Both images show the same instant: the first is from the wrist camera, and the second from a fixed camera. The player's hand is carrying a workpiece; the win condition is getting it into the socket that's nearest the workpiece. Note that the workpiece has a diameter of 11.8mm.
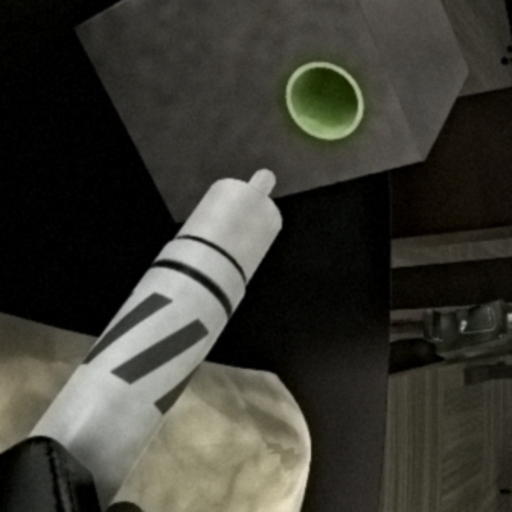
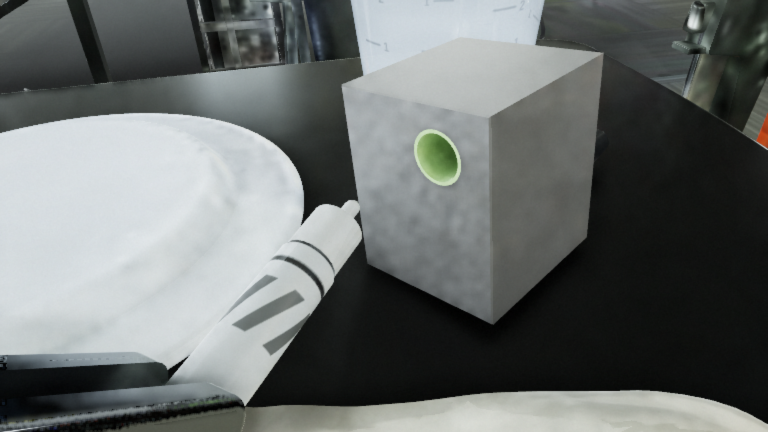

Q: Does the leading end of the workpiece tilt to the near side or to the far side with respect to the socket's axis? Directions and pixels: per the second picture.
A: Far side

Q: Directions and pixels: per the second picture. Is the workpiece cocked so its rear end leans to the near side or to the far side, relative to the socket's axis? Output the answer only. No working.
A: Near side

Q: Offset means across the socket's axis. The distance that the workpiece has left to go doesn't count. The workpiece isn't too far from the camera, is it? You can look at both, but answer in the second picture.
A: No, it isn't.

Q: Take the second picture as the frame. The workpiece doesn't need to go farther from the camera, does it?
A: Yes, it does.

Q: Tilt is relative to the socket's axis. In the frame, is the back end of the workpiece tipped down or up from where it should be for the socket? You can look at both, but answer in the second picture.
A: down

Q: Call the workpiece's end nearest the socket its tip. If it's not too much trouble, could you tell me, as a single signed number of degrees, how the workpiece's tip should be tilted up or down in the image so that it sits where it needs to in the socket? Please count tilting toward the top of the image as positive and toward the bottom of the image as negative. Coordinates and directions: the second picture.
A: -17°
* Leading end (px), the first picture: (269, 172)
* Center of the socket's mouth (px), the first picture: (324, 101)
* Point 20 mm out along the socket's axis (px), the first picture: (279, 146)
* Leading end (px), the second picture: (355, 202)
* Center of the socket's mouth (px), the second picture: (436, 158)
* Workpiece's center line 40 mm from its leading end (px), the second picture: (237, 355)
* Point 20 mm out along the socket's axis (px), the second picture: (378, 191)
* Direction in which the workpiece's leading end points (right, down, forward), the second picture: [0.46, -0.64, 0.62]
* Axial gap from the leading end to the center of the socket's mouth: 0.0276 m
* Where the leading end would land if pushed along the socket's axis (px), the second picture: (440, 154)
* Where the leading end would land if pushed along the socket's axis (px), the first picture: (332, 104)
